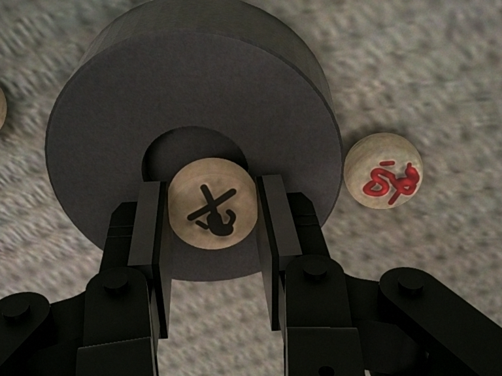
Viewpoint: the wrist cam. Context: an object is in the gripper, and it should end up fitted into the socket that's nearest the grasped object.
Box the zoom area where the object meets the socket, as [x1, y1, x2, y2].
[80, 70, 350, 340]
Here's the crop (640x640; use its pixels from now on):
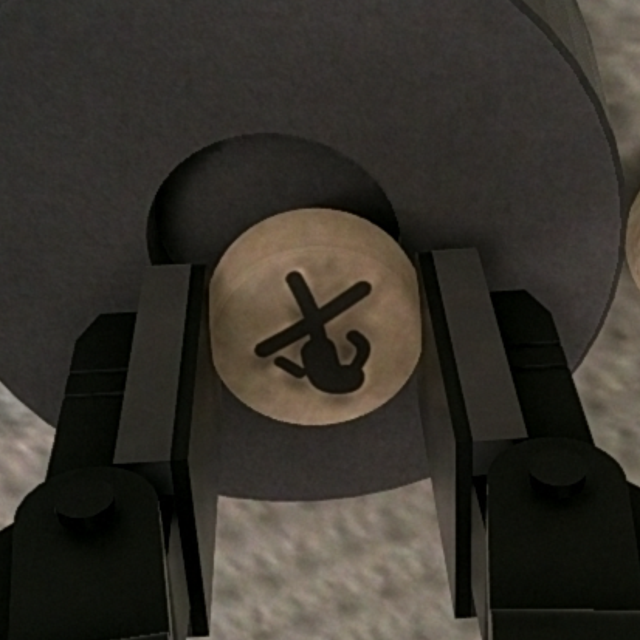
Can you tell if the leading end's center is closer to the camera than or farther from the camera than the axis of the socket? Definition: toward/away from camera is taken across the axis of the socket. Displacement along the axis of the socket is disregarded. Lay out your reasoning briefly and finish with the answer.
Leading end at (314,292), socket at (273,245)
Gap along the axis ≈ 4.1 mm
Pushed straight in, it lands at (316,273)
Its miss has a component of 22.3 px farther from the camera
Scale that way ≈ 7.02 px/mm
Offset = 22.3 / 7.02 = 3.2 mm
Answer: Farther
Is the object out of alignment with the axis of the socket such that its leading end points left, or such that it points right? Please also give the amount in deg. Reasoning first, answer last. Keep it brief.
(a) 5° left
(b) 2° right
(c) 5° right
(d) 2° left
Leading end at (314,292)
10 mm back along its center line: (316,340)
If it were straight, that would be at (308,344)
The difference has a component of 7.3 px right
At about 9.03 px/mm, that's 7.3 / 9.03 = 0.8 mm
Its back end leans asin(0.8 / 10) = 5° that way, so its leading end points left
Answer: a
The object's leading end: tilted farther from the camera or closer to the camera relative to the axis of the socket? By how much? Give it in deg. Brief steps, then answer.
Leading end at (314,292)
10 mm back along its center line: (316,340)
If it were straight, that would be at (308,344)
The difference has a component of 3.9 px closer to the camera
At about 7.21 px/mm, that's 3.9 / 7.21 = 0.5 mm
Its back end leans asin(0.5 / 10) = 3° that way, so its leading end points farther from the camera
Answer: Farther, 3°
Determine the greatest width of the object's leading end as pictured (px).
205 px
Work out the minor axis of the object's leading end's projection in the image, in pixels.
172 px
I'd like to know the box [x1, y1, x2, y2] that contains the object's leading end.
[210, 203, 415, 376]
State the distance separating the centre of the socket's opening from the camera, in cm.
16.9 cm
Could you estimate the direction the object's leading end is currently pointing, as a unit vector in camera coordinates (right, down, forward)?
[-0.08, -0.52, 0.85]
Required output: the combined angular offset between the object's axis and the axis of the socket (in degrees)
6°
